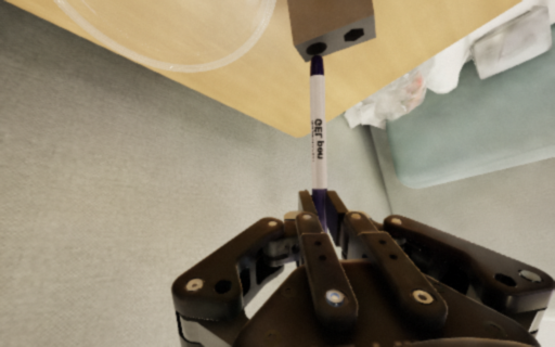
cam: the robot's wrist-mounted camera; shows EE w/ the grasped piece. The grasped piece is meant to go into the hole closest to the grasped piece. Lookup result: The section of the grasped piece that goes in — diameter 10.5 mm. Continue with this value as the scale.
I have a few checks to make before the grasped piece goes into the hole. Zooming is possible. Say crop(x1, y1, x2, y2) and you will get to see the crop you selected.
crop(250, 10, 360, 120)
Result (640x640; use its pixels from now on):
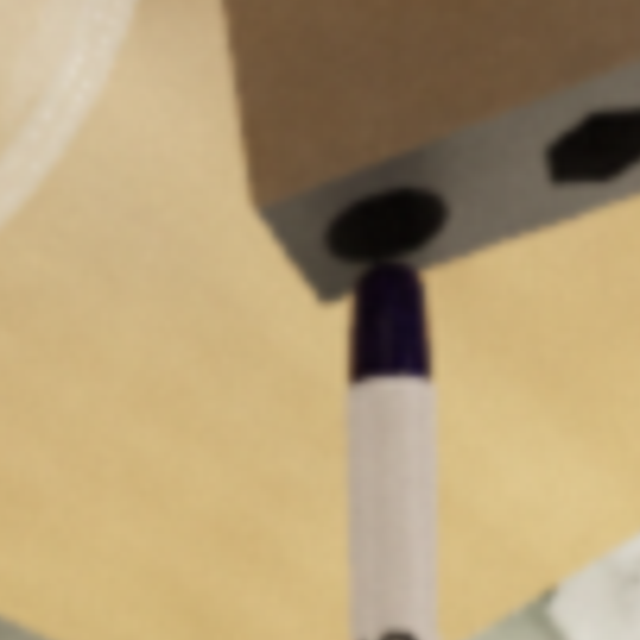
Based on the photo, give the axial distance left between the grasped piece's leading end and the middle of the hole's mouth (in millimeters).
2.4
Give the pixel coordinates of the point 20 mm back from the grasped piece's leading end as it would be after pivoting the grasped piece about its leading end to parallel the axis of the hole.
(411, 430)
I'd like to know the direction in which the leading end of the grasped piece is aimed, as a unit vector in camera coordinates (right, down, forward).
[-0.02, -1.00, -0.04]
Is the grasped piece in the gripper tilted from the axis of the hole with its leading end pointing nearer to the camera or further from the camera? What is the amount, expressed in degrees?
5° nearer
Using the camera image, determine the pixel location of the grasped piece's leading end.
(387, 267)
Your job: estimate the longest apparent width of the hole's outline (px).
128
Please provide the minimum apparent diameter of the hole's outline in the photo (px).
66
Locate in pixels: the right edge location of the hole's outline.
(448, 211)
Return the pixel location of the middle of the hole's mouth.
(385, 227)
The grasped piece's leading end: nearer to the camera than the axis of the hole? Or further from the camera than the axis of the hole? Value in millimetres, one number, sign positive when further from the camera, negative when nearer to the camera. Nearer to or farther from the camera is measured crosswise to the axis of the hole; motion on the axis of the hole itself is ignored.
4.3
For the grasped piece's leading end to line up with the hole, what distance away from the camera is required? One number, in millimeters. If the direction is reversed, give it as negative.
-4.3
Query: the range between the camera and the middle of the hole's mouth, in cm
18.2 cm
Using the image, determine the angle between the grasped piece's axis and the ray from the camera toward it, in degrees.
67
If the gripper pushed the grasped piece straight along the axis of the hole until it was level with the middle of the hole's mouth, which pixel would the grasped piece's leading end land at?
(384, 248)
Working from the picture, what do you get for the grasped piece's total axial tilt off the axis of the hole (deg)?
9
